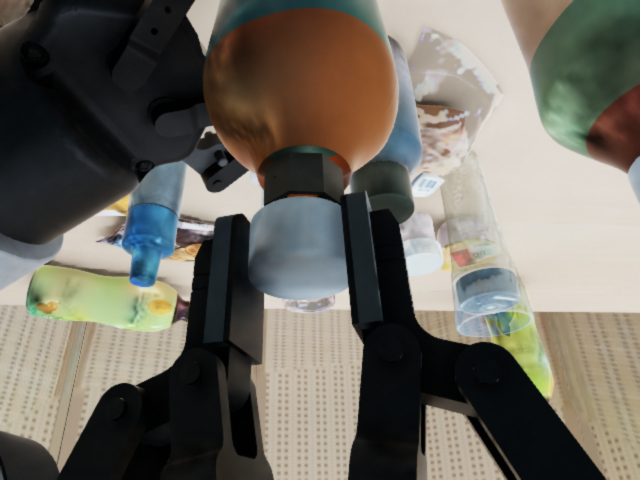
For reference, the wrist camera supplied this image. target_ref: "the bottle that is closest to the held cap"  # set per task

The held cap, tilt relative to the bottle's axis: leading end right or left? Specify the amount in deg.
0°
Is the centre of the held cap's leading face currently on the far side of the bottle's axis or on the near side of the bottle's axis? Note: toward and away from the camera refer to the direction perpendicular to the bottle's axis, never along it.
Far side
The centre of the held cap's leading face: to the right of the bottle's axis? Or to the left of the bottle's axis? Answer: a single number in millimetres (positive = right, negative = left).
-0.5
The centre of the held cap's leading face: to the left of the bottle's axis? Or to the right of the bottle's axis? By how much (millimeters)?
Left, 0.5 mm
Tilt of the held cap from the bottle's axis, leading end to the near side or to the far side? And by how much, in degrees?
0°
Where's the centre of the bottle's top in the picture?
[303, 215]
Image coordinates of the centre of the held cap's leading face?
[302, 225]
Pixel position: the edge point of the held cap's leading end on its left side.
[250, 226]
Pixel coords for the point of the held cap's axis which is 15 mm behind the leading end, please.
[303, 272]
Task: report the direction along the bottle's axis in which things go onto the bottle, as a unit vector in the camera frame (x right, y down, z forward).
[-0.04, -0.86, 0.51]
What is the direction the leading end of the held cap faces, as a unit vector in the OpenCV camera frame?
[-0.04, -0.85, 0.52]
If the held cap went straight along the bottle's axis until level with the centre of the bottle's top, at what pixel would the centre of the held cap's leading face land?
[302, 219]
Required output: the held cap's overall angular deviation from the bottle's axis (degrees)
0°
